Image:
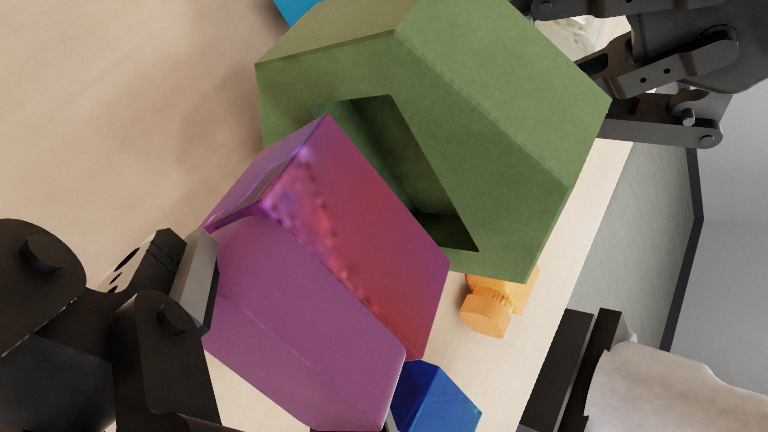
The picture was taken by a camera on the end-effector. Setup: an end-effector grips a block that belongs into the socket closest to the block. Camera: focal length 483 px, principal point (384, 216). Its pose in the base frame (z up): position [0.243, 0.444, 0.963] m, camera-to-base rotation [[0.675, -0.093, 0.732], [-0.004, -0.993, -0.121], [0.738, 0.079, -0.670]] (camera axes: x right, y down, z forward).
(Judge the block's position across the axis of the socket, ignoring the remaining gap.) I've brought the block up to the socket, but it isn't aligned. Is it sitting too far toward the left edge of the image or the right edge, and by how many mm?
The left edge, 6 mm
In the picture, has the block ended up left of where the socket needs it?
Yes
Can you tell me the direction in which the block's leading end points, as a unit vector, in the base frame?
[0.76, 0.59, -0.27]
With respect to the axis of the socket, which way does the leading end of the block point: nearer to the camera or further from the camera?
further
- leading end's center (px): (358, 207)
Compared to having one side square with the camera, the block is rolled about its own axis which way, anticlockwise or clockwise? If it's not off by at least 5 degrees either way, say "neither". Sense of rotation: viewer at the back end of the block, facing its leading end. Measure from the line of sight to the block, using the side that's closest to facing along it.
clockwise
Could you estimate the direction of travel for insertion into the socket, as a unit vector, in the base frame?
[0.73, 0.68, 0.00]
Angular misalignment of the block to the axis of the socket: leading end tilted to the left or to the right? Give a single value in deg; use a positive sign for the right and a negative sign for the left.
-6
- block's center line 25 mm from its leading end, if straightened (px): (313, 271)
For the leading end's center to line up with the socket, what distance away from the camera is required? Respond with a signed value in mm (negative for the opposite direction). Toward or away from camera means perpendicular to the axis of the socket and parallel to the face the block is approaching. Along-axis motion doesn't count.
-5
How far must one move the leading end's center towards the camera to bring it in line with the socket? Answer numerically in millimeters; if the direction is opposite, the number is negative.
5
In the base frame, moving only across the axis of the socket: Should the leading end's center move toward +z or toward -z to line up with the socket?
+z
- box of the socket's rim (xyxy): [305, 93, 480, 252]
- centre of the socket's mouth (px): (397, 182)
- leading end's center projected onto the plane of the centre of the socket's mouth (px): (378, 178)
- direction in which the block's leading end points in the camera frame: [0.31, -0.68, 0.67]
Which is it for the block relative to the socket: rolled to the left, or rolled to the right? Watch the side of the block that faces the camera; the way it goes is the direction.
left
